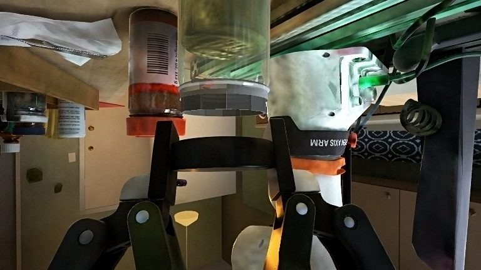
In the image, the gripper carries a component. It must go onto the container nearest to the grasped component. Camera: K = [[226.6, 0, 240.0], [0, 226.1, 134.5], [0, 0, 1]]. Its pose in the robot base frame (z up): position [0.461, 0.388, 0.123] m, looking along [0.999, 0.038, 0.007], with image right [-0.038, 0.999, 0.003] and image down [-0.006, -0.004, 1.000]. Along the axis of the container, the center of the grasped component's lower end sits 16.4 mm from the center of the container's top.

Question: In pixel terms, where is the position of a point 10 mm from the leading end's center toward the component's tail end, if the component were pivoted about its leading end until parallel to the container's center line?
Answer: (223, 164)
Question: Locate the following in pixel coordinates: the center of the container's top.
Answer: (224, 113)
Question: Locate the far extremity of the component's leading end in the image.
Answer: (223, 150)
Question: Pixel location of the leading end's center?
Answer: (223, 145)
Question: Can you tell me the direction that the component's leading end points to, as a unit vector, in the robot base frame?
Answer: [0.19, -0.02, -0.98]
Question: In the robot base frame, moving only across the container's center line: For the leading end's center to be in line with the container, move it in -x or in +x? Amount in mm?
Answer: Hard to tell from this view: probably between 6.0 mm -x and 18.0 mm +x. A closer look or another angle would help.
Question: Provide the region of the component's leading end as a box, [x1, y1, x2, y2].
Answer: [171, 135, 273, 150]
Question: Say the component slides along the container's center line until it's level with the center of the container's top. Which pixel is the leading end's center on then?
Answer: (223, 112)
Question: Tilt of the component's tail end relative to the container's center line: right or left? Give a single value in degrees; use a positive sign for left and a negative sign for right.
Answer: -1
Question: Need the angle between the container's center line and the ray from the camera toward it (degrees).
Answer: 85°
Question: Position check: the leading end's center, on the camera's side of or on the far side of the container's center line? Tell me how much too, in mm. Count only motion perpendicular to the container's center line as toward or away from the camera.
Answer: Hard to tell from this view: somewhere between 21.0 mm to the camera's side and 4.0 mm to the far side. I'd look again from closer, or from another side.
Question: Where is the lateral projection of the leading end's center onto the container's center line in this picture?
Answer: (224, 144)
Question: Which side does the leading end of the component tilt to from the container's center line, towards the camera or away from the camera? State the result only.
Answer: Away
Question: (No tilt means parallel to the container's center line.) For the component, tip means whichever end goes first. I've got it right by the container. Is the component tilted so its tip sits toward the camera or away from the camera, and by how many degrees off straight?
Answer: Tip away from the camera, 11°
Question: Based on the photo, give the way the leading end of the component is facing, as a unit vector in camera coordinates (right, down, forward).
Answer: [-0.03, -0.98, 0.18]
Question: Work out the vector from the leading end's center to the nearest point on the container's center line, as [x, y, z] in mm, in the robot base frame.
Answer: [4.3, 0.3, 0.0]
